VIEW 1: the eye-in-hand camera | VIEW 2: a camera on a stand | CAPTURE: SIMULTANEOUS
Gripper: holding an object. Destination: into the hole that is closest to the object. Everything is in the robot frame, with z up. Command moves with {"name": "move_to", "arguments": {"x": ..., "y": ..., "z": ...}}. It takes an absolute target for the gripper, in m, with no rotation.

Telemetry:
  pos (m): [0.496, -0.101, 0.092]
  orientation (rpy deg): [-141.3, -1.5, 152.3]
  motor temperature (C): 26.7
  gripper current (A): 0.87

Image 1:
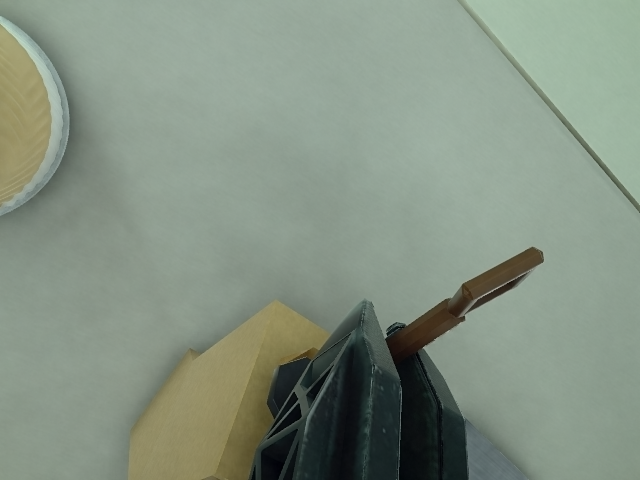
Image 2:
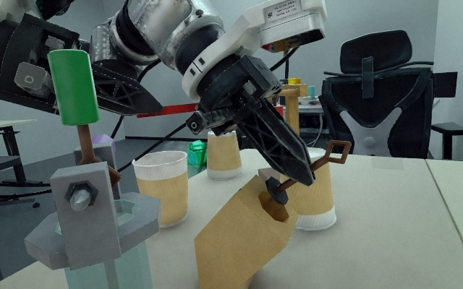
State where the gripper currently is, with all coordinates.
[0.496, -0.101, 0.092]

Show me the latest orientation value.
[-141.3, -1.5, 152.3]
